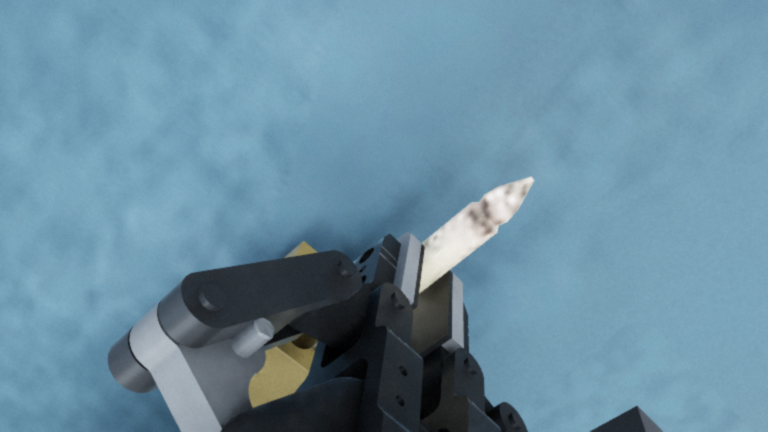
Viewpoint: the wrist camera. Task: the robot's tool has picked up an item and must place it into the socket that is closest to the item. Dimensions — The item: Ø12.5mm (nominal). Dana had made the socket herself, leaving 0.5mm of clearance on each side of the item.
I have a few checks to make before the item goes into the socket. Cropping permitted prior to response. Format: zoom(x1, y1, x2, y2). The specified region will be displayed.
zoom(260, 290, 400, 430)
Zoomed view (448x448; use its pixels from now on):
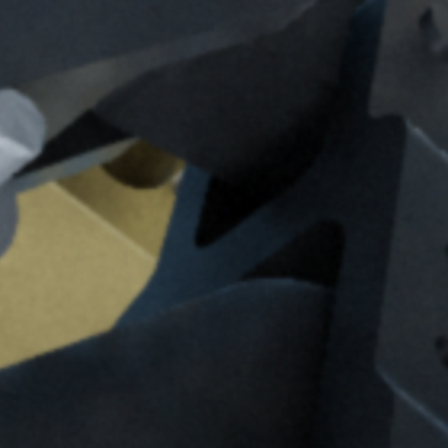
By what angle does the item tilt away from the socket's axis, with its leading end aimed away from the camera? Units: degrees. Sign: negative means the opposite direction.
-11.2
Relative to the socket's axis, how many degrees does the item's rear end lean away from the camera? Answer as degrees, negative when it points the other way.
11.2
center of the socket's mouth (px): (129, 134)
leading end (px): (187, 193)
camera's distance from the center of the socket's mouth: 23.9 cm
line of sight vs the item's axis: 58.1 degrees
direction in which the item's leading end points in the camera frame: [-0.71, 0.61, 0.34]
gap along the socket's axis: 2 mm
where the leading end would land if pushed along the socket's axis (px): (177, 200)
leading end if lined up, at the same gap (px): (139, 127)
